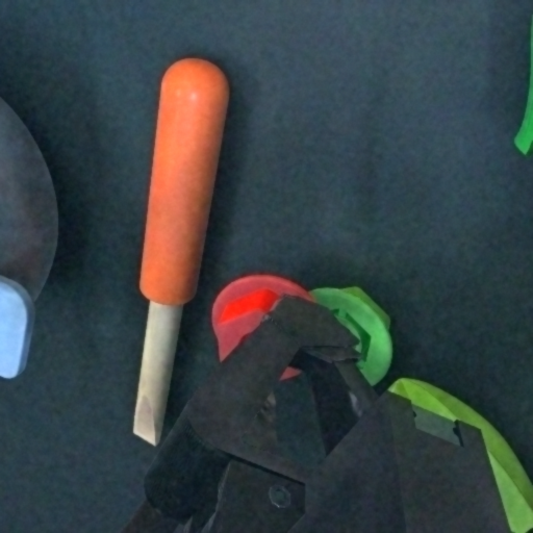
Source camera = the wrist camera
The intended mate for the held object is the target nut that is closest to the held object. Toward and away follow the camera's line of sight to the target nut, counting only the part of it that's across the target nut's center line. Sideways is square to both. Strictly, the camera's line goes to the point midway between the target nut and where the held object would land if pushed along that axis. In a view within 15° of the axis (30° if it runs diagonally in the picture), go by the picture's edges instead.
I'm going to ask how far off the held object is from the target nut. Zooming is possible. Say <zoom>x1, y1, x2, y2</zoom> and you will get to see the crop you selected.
<zoom>100, 90, 430, 420</zoom>
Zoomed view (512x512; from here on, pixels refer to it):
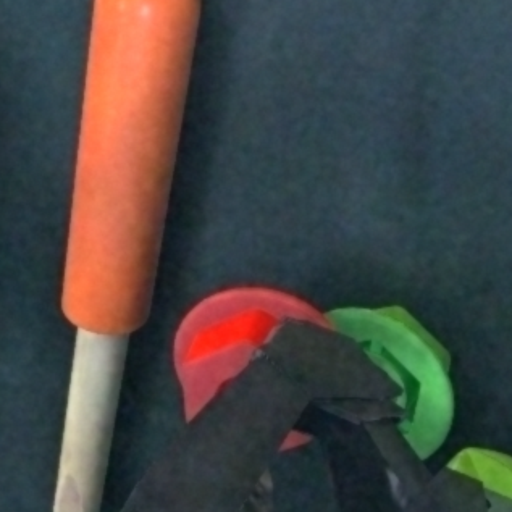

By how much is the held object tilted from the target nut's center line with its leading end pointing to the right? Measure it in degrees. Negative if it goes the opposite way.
-17.0

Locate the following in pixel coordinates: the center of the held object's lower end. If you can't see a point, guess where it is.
[262, 362]

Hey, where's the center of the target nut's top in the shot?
[364, 393]

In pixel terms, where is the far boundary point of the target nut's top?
[316, 440]

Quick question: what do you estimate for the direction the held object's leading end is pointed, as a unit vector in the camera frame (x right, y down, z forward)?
[0.21, -0.50, 0.84]

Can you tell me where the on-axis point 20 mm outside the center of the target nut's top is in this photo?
[320, 446]

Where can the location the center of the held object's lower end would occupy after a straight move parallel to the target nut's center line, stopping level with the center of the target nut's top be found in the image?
[281, 344]

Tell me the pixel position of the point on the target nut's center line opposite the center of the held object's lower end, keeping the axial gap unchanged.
[348, 413]
